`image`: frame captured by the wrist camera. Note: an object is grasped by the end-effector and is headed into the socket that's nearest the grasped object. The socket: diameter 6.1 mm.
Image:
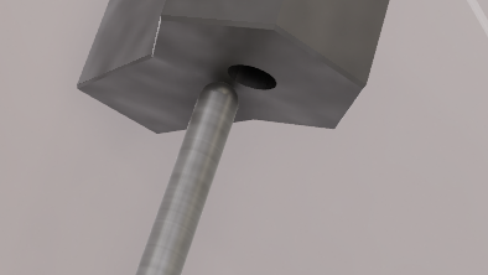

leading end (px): [224, 84]
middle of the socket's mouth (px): [251, 77]
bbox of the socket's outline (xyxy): [227, 64, 276, 89]
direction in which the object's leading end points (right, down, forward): [0.30, -0.87, 0.40]

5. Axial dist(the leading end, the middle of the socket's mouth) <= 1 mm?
yes
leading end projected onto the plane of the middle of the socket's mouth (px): [224, 83]
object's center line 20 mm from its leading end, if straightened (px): [174, 235]

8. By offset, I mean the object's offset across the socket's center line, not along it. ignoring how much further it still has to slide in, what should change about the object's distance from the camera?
make it closer

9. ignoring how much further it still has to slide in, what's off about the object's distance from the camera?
it's too far

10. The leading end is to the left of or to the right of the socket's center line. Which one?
left

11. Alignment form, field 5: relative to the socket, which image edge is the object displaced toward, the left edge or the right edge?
Left edge
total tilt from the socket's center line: 1°
